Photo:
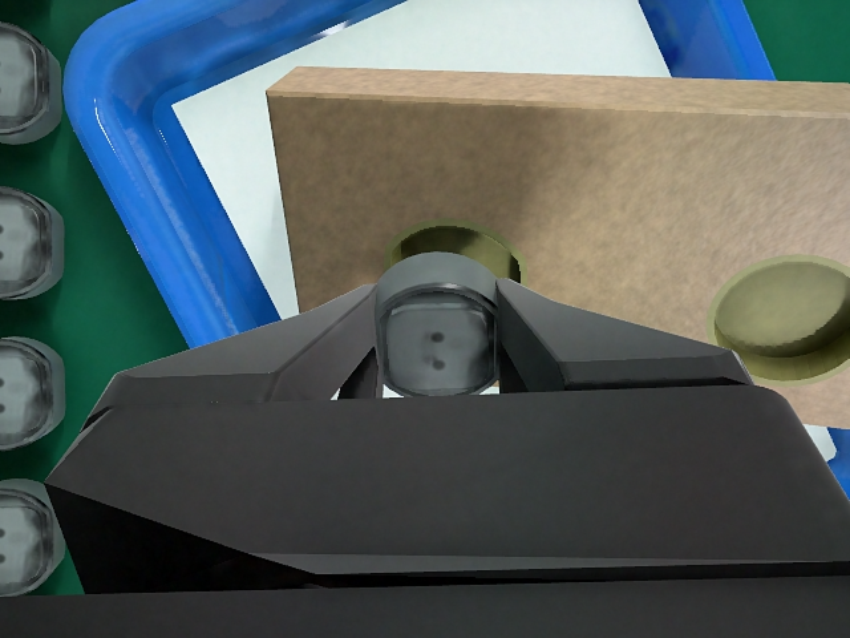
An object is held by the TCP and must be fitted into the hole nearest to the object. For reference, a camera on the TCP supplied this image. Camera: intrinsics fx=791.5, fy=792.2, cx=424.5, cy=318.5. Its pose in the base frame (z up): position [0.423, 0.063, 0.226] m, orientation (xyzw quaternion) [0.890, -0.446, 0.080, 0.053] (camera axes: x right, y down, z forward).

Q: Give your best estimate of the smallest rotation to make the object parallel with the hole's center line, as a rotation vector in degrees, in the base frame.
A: [-8, -7, -7]
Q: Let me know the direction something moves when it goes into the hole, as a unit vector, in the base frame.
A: [0.65, 0.00, -0.76]
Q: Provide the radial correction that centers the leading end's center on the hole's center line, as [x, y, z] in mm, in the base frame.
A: [-3.0, -3.1, -2.6]
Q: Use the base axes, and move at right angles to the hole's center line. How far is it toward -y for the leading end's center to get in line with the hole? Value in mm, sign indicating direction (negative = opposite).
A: 3
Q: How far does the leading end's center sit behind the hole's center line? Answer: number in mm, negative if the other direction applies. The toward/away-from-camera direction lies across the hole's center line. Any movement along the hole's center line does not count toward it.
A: -5
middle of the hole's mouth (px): (454, 292)
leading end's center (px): (438, 310)
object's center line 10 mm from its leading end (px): (438, 339)
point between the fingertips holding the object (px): (438, 311)
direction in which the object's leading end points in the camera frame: [0.02, -0.56, 0.83]
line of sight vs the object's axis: 34°
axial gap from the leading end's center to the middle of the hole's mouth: 15 mm
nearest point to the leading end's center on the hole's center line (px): (438, 331)
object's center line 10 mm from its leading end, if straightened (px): (426, 338)
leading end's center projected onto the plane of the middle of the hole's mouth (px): (454, 272)
